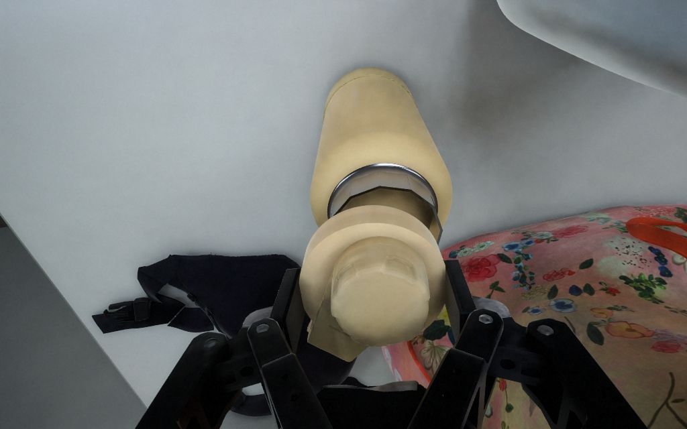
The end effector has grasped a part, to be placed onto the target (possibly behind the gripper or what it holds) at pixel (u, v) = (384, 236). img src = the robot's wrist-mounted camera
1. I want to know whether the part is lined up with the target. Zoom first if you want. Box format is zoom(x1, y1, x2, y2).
zoom(270, 120, 550, 400)
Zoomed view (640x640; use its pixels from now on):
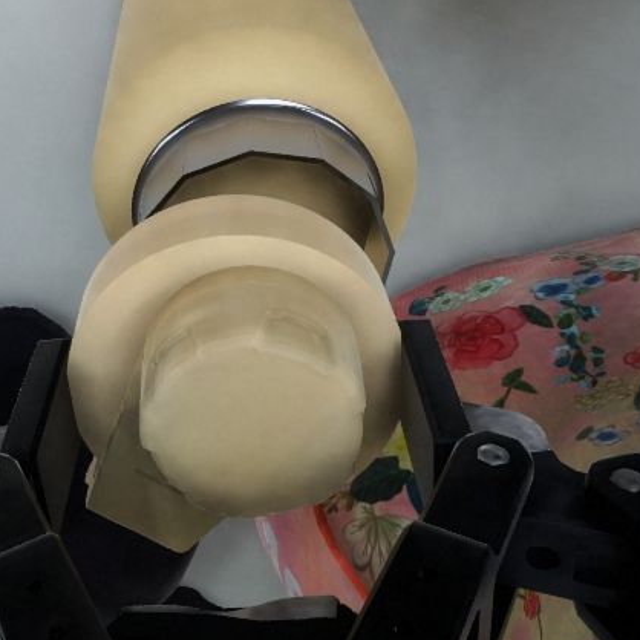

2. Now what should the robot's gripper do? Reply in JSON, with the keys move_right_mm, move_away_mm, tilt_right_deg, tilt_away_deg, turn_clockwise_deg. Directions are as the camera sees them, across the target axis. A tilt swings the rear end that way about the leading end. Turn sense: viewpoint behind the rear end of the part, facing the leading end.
{"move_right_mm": 8.3, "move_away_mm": -2.9, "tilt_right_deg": 0, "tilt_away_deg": 6, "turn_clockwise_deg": 0}
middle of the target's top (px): (262, 266)
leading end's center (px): (232, 335)
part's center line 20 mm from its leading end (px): (235, 389)
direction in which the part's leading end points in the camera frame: [0.04, -0.42, 0.91]
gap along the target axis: 22 mm
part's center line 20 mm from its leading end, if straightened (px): (236, 398)
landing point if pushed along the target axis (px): (229, 278)
